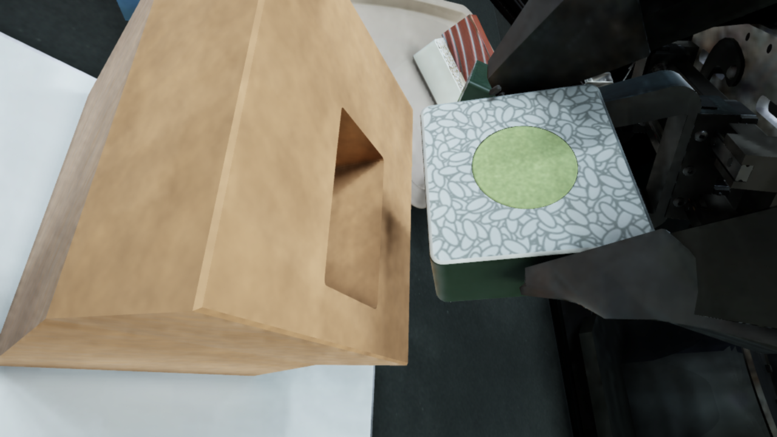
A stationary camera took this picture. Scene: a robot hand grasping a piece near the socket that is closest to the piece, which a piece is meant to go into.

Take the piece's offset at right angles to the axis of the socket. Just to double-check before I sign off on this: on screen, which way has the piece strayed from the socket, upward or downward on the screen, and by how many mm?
Downward, 1 mm
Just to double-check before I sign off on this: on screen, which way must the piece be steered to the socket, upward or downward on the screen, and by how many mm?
Upward, 1 mm
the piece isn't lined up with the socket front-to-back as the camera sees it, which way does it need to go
back, away from the camera
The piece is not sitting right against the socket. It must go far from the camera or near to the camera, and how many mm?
Far from the camera, by 2 mm.
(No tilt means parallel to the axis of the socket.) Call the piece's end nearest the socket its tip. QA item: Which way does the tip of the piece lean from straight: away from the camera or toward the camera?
The tip leans 14.1° toward the camera.
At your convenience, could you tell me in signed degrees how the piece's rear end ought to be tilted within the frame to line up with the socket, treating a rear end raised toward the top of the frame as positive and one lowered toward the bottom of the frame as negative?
+2.4°
